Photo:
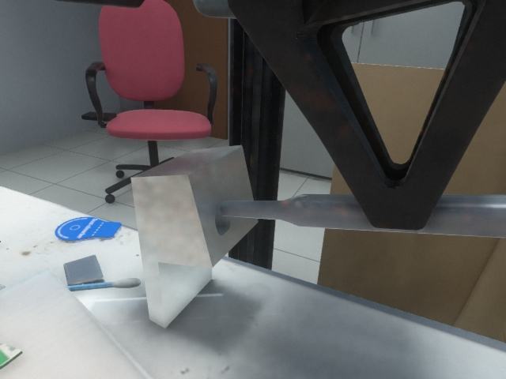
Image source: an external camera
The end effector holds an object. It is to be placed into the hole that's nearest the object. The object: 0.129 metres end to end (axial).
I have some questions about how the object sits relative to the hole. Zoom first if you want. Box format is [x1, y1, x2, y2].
[170, 150, 280, 260]
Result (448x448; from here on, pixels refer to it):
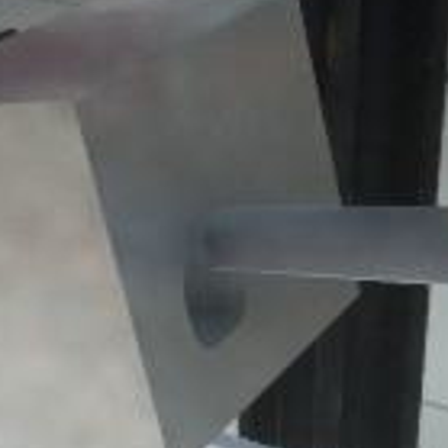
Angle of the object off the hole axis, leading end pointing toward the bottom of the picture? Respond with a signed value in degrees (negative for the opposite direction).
-1
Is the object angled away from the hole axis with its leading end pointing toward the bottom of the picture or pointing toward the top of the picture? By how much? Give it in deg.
1 deg up
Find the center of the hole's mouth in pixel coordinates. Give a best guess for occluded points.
x=215, y=292
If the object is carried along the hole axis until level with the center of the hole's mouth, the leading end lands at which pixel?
x=205, y=238
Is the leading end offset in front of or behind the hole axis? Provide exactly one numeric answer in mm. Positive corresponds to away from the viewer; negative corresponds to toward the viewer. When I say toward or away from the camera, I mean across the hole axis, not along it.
-2.1
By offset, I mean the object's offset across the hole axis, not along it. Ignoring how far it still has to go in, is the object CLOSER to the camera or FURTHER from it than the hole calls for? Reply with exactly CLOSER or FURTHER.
CLOSER
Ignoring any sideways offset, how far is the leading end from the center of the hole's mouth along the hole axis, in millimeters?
1.1 mm
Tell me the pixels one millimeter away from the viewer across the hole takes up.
5.7
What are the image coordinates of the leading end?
x=214, y=238
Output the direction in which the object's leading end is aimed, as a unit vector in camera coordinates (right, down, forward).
[-0.88, 0.00, 0.47]
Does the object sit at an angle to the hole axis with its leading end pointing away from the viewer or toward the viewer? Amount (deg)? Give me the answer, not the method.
1 deg toward
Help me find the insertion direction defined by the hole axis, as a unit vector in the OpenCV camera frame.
[-0.87, 0.02, 0.49]
